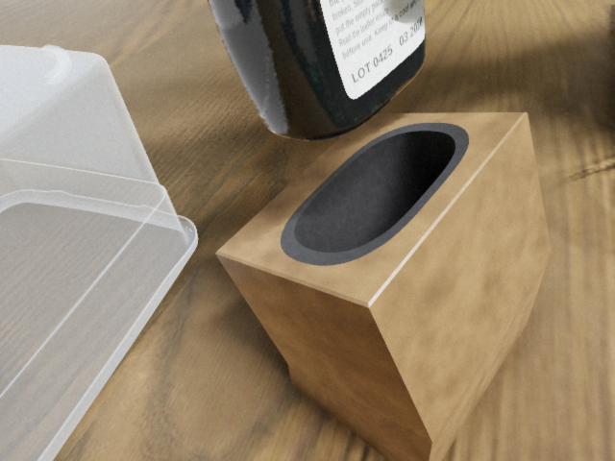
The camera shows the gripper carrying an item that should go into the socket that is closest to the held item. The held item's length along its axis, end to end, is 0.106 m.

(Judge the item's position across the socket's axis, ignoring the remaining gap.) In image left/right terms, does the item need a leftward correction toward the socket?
Yes
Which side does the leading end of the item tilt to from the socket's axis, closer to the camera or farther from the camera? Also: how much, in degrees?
5° farther
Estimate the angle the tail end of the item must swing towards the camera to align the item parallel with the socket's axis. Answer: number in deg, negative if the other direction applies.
-5
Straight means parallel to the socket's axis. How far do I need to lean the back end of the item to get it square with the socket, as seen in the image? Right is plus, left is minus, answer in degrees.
-6°
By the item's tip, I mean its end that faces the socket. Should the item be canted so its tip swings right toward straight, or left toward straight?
Right
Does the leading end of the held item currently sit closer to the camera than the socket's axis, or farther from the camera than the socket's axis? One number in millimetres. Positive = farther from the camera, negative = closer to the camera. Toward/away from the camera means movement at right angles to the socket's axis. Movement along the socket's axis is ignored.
+2
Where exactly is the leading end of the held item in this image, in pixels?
[348, 95]
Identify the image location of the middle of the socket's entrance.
[375, 185]
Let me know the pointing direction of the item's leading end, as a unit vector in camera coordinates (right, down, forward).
[0.27, 0.74, 0.62]
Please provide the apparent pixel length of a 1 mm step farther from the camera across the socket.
1.8
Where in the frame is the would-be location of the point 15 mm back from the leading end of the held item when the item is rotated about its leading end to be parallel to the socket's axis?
[328, 40]
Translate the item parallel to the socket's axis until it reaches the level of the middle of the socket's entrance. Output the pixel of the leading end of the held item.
[380, 178]
